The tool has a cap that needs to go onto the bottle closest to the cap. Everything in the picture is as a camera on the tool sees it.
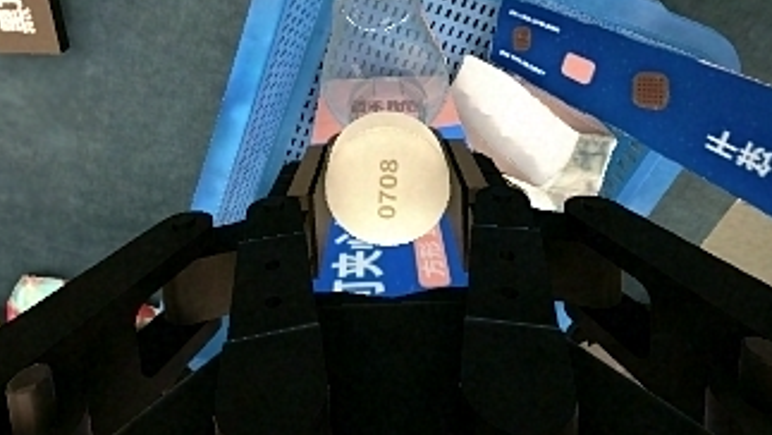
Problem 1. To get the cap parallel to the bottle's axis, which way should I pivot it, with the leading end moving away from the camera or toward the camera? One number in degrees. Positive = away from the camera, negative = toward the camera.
-13
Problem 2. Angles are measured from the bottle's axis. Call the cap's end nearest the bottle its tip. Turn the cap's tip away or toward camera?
toward
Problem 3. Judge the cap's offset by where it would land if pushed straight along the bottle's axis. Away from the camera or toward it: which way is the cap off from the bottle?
toward
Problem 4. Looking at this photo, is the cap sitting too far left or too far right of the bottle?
It's sitting too far left.
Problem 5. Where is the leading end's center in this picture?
[386, 164]
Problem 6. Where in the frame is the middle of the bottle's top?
[389, 125]
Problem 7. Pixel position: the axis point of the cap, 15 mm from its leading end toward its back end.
[387, 186]
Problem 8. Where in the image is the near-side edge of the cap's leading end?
[382, 109]
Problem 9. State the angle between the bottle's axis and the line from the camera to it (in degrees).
33 degrees
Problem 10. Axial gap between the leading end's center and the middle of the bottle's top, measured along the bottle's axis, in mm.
37 mm
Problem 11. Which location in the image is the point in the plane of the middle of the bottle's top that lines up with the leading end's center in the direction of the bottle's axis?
[382, 104]
